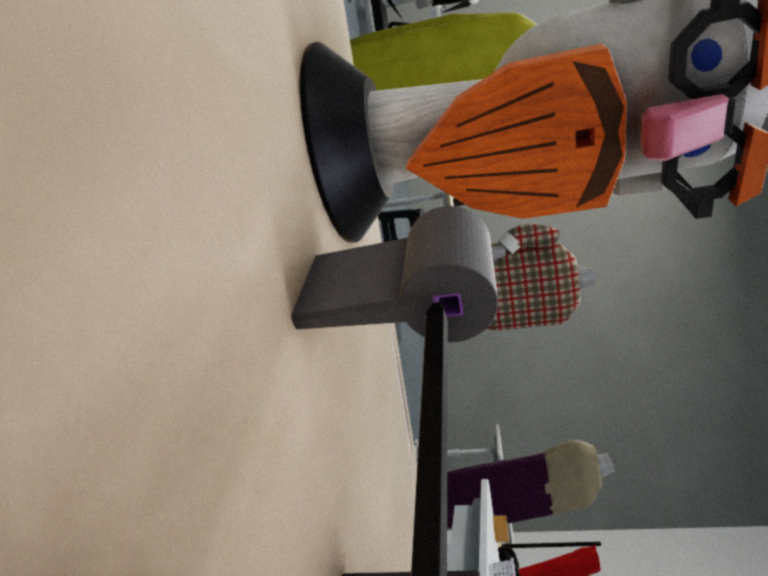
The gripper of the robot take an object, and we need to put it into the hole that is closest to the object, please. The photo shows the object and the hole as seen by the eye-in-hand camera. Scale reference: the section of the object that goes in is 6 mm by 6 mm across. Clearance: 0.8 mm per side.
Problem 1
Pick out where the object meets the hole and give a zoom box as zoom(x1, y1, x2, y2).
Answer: zoom(400, 250, 530, 380)
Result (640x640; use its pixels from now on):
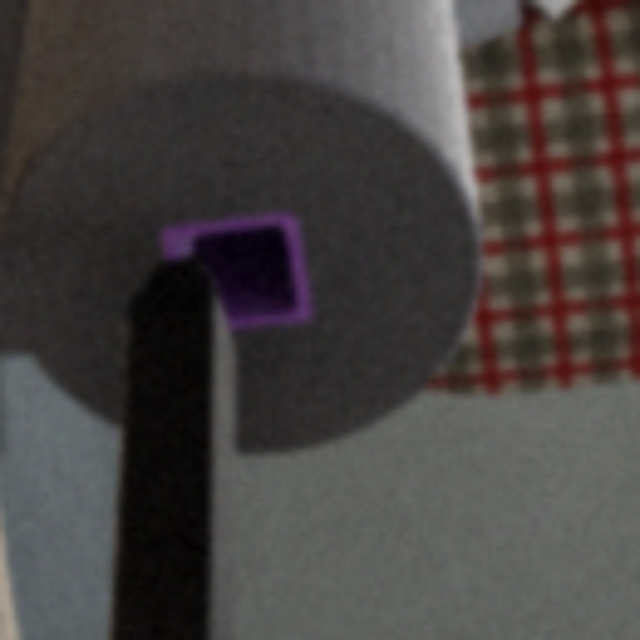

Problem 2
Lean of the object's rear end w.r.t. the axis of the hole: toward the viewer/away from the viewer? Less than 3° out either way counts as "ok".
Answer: ok

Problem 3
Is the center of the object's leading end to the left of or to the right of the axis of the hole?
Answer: left

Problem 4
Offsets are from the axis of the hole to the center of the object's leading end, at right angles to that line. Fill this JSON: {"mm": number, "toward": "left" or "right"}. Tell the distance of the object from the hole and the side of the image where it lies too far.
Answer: {"mm": 3.7, "toward": "left"}

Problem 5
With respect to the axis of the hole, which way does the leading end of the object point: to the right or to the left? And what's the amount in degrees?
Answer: 0°

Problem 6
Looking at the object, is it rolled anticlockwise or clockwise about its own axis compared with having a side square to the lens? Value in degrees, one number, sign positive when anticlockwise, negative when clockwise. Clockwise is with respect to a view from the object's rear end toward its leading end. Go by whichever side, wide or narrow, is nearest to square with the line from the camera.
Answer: 16

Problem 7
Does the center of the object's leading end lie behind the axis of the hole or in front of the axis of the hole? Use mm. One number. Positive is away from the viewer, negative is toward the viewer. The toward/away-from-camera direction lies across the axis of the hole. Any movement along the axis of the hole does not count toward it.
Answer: -1.6

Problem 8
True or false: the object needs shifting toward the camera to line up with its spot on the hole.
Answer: False
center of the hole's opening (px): (237, 274)
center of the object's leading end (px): (183, 272)
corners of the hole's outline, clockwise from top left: (174, 237), (283, 224), (299, 311), (192, 323)
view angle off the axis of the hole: 37°
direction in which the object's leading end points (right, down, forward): [0.10, -0.59, 0.80]
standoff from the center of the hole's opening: 2.1 mm
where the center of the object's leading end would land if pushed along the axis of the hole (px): (184, 254)
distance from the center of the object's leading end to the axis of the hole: 4.1 mm
